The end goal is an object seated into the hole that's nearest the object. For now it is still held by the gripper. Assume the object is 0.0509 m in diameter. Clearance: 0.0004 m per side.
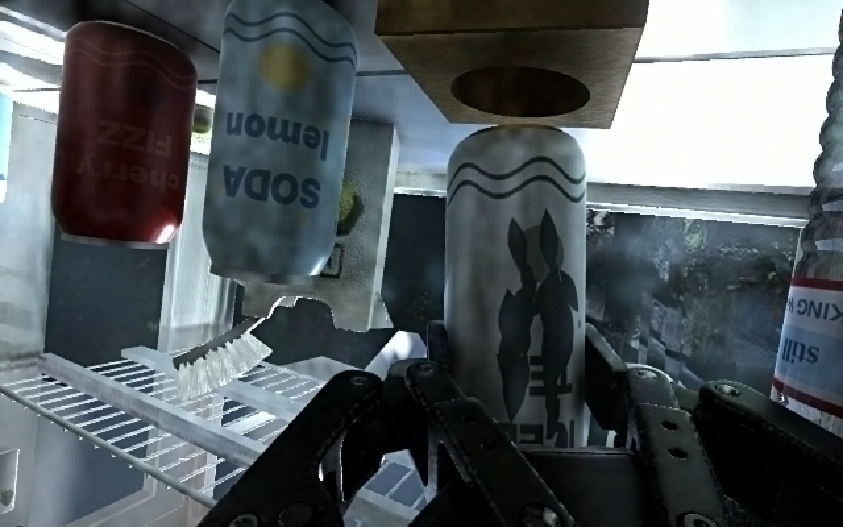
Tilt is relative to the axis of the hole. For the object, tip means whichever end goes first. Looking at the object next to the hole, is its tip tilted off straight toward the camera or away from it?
Its tip is tilted off away from the camera.
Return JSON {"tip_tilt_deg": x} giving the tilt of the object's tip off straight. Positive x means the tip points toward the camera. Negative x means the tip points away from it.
{"tip_tilt_deg": -3}
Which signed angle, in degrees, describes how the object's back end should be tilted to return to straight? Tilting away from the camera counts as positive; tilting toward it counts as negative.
+3°
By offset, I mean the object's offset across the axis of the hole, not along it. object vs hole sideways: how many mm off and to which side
1.3 mm, right
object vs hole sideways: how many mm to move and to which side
1.3 mm, left
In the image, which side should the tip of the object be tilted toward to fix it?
Right
